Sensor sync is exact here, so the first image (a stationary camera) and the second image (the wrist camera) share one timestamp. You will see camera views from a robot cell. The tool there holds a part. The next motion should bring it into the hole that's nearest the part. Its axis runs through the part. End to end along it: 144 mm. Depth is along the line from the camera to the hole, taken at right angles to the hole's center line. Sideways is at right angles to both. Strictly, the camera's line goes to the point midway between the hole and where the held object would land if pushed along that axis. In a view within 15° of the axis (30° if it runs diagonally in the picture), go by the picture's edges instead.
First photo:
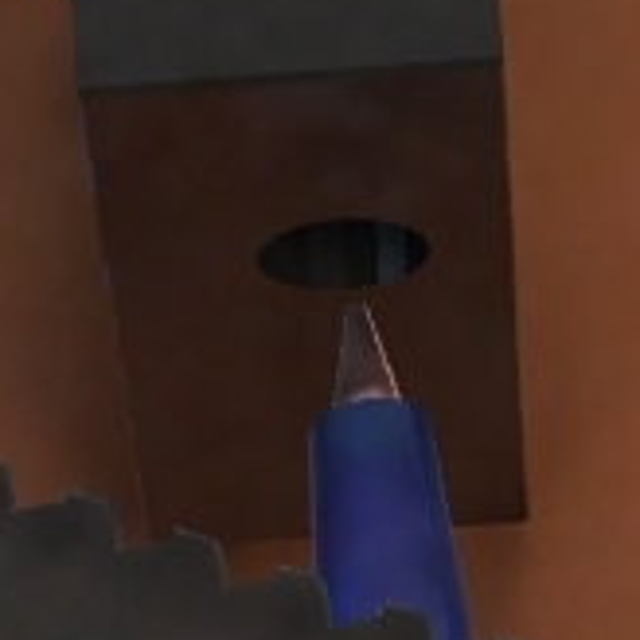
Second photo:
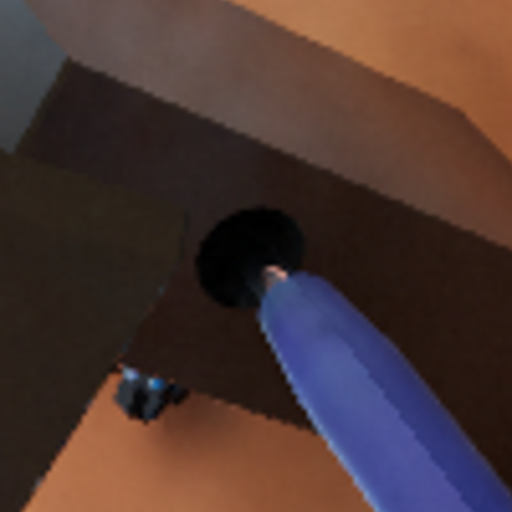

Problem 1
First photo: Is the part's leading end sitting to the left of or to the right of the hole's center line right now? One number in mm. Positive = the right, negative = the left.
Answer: 0.5
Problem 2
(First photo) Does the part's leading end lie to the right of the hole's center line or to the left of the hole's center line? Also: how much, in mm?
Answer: 0.5 mm right
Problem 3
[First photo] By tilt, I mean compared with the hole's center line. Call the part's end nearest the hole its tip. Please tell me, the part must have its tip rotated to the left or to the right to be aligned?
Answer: To the right.
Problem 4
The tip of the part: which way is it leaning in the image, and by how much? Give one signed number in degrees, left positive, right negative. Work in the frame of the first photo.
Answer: 3°
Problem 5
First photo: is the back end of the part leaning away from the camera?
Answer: no
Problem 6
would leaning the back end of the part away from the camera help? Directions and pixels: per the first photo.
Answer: yes
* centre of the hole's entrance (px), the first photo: (343, 254)
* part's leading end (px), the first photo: (355, 307)
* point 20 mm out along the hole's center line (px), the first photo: (364, 563)
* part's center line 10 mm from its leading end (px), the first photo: (374, 454)
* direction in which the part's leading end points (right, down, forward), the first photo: [-0.13, -0.87, 0.47]
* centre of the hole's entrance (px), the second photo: (250, 258)
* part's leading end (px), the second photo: (268, 272)
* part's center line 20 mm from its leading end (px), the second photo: (347, 369)
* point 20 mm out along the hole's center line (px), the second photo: (337, 369)
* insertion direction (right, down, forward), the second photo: [-0.44, -0.56, 0.70]
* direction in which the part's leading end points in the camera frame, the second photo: [-0.40, -0.50, 0.77]
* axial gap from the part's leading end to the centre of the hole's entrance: 3.5 mm
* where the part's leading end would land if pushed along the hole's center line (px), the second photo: (253, 253)
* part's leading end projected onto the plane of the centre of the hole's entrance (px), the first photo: (352, 253)
